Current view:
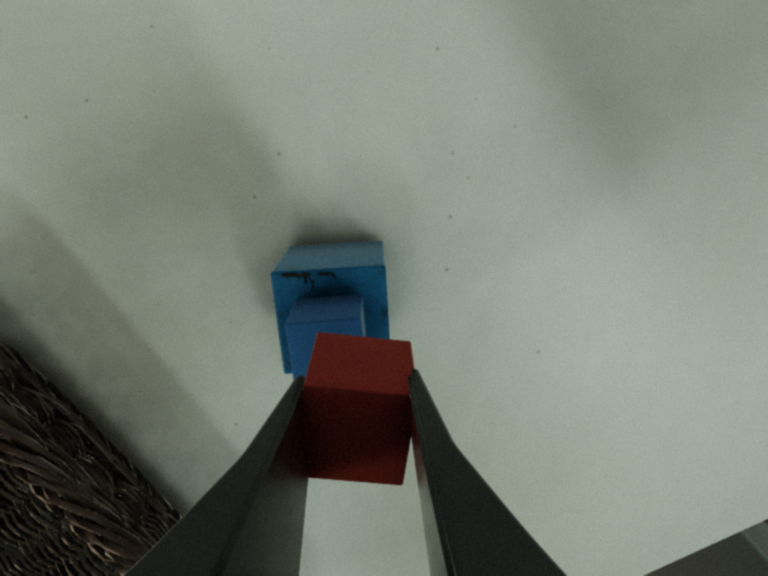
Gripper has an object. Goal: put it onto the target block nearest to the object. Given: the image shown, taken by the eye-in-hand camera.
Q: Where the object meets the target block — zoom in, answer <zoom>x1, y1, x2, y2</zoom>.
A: <zoom>230, 170, 510, 450</zoom>
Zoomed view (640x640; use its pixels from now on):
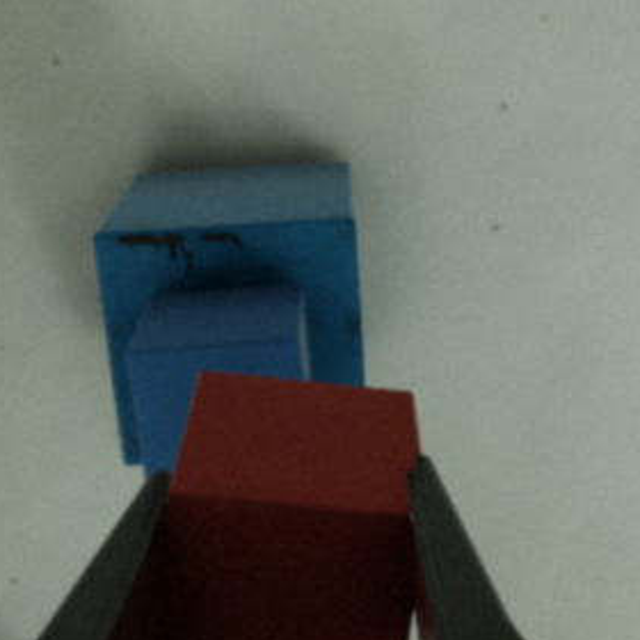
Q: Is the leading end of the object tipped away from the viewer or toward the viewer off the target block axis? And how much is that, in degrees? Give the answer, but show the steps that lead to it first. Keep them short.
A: If it were straight, the object would be seen about 29° from end-on
It's seen about 33° from end-on
Its rear end leans 33 - 29 = 4° away from the viewer, so its leading end points toward the viewer
Answer: toward, 4°
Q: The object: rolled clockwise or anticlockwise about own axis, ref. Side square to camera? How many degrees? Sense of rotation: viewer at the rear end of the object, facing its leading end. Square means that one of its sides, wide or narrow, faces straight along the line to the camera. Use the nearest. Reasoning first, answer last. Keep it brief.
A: Across its leading end, its midline runs from (191,463) to (399,483)
Square to the camera, that would run from (191,467) to (399,479)
So it's rolled about 3° clockwise
Answer: clockwise, 3°
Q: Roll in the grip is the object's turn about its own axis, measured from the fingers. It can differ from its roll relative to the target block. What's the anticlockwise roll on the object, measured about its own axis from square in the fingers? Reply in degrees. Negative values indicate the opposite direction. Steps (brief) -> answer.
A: Across its leading end, its midline runs from (191,463) to (399,483)
Square in the fingers, that would run from (192,479) to (399,466)
So it's rolled about 10° clockwise
Answer: -10
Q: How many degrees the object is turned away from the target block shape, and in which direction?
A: 11° clockwise
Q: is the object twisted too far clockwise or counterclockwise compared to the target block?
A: clockwise
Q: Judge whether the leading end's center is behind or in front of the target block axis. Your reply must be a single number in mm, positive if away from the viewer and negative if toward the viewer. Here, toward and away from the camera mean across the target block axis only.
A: -13.2
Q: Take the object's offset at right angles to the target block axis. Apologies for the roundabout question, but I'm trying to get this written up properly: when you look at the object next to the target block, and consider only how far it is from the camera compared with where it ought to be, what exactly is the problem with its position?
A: It's too close to the camera
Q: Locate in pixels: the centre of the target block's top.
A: (221,424)
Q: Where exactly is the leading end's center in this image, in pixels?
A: (295,473)
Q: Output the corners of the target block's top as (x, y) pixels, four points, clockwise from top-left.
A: (123,351), (299,337), (314,494), (147,507)
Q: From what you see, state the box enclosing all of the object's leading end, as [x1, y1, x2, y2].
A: [184, 368, 414, 569]
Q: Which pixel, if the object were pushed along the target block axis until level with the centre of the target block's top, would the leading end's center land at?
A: (303,365)
